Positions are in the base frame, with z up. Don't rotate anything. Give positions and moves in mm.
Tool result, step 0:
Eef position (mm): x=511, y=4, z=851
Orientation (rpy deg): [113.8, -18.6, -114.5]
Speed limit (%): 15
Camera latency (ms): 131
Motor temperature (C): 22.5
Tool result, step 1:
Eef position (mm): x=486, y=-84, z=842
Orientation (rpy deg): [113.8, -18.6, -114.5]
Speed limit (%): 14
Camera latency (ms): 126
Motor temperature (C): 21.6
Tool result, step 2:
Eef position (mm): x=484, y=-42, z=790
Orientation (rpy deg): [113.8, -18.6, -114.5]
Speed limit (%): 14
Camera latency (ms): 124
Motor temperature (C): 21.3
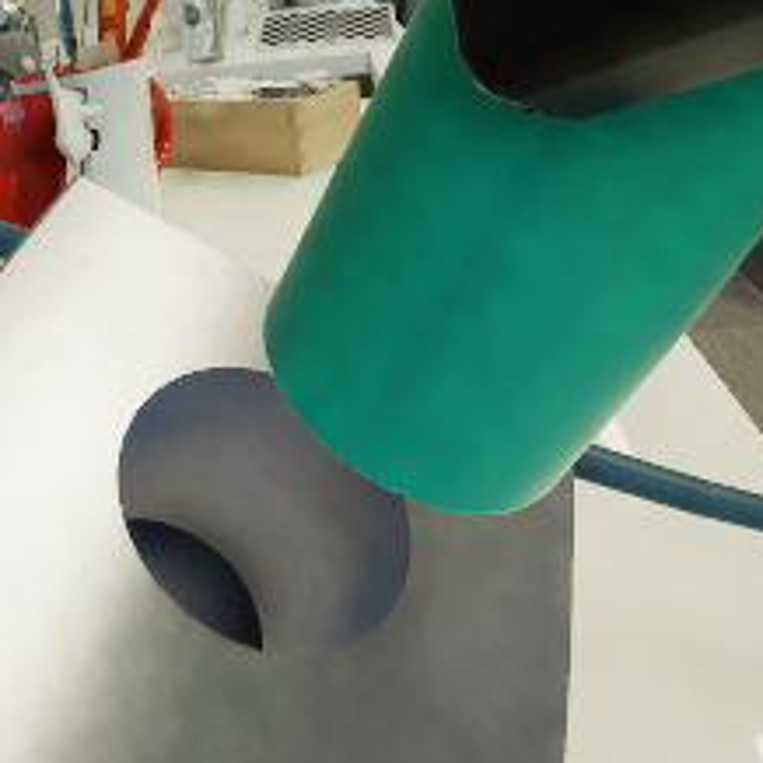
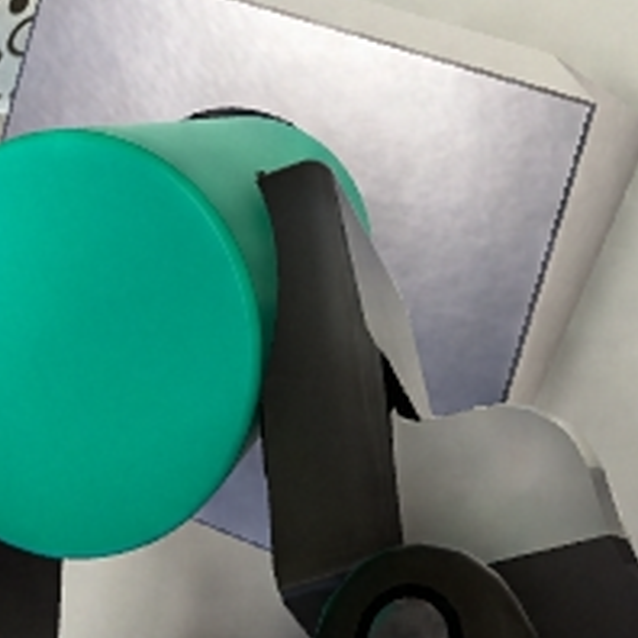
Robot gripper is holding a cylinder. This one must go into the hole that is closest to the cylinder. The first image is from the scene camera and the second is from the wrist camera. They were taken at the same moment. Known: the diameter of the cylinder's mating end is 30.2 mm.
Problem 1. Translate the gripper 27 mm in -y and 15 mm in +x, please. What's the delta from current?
x=15, y=-27, z=0

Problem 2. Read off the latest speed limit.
14%

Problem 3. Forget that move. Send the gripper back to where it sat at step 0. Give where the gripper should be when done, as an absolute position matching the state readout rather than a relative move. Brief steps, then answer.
Now at x=484, y=-42, z=790
Move by x=27, y=46, z=61
x: 484 + 27 = 511
y: -42 + 46 = 4
z: 790 + 61 = 851
Answer: x=511, y=4, z=851
